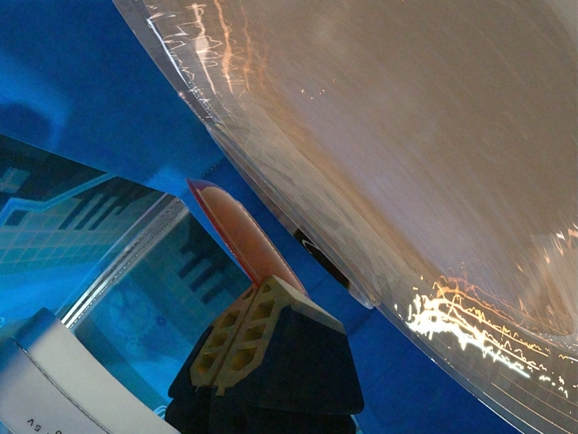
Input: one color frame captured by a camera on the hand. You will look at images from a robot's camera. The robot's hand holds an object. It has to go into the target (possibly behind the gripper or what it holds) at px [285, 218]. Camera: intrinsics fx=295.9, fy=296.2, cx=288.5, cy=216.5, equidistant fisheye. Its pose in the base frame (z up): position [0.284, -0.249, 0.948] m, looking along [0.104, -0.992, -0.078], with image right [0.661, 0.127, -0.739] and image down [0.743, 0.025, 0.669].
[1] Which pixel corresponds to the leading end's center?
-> [272, 251]
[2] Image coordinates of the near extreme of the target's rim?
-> [291, 206]
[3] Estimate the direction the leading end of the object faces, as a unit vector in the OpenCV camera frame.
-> [0.80, -0.58, 0.18]
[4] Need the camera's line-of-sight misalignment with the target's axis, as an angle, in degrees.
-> 86
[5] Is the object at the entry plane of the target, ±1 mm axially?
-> no
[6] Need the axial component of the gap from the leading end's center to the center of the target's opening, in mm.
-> 21.4
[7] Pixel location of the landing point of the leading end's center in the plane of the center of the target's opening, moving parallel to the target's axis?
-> [294, 231]
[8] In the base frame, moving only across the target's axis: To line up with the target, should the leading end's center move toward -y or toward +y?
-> +y
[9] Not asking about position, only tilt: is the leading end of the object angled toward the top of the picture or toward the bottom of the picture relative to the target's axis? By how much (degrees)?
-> 6 deg down
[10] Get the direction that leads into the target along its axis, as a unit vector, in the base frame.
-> [0.00, 0.00, -1.00]
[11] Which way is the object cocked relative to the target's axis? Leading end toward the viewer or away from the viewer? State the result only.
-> away
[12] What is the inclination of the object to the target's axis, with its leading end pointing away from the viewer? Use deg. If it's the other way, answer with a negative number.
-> +6
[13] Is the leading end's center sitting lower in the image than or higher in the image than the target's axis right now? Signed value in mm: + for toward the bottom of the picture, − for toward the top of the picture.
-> +10.4
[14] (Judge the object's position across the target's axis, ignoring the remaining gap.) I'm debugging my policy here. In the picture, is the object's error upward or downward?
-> Downward
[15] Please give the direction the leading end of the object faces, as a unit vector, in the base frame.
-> [0.12, -0.09, -0.99]
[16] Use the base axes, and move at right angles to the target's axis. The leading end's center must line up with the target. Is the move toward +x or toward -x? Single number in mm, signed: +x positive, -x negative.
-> -13.0
